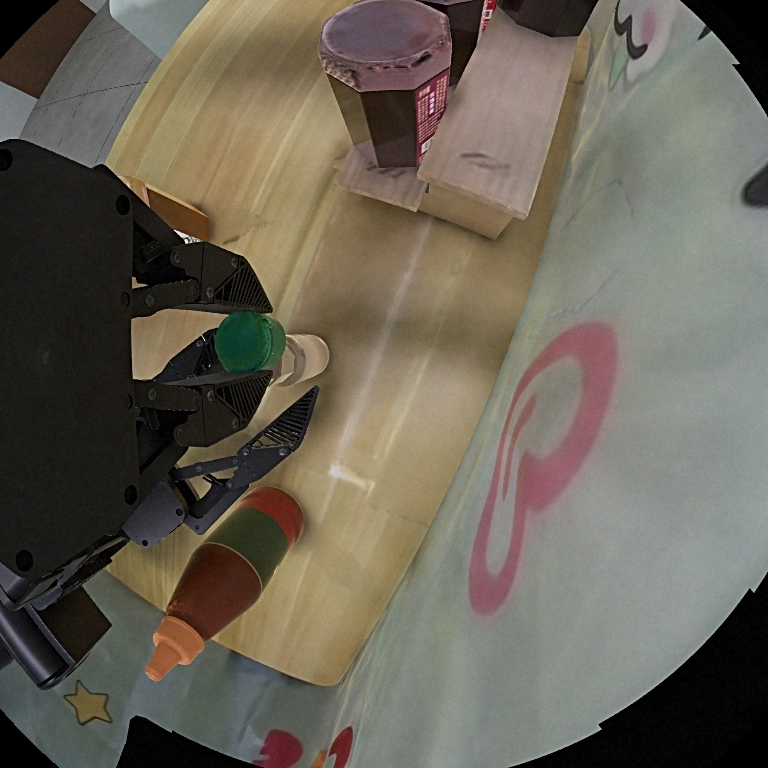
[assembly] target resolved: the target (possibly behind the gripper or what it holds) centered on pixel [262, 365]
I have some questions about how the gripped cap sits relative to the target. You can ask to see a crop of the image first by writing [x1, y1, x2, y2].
[190, 280, 350, 440]
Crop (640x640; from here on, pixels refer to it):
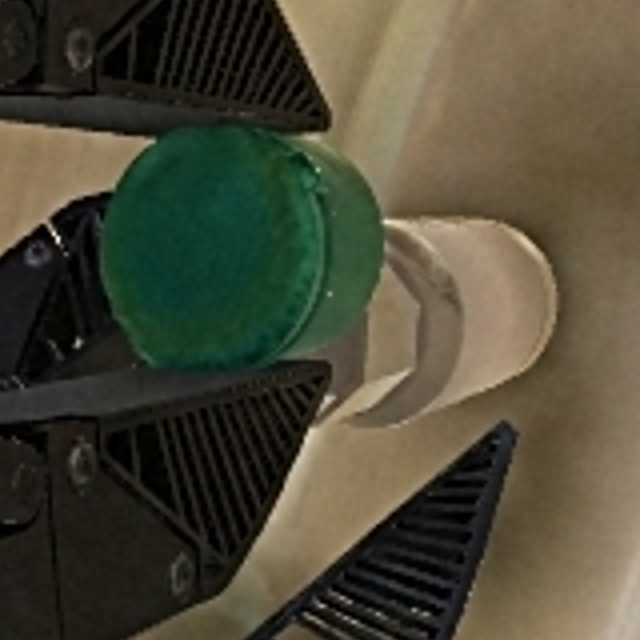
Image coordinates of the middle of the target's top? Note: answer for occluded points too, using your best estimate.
x=289, y=340
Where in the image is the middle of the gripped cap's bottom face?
x=284, y=246
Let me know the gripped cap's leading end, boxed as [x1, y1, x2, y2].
[190, 136, 385, 355]
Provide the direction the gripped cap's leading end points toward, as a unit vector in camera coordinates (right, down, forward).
[0.10, -0.13, 0.99]
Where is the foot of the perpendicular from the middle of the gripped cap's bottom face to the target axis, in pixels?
x=274, y=343
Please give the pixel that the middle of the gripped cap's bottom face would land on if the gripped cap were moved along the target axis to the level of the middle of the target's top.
x=299, y=245
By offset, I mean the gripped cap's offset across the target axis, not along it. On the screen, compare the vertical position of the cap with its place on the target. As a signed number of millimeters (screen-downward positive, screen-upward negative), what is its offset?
-14.4 mm
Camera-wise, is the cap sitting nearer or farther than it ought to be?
nearer
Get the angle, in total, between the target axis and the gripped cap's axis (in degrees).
1
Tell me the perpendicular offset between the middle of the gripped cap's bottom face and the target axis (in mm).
14.9
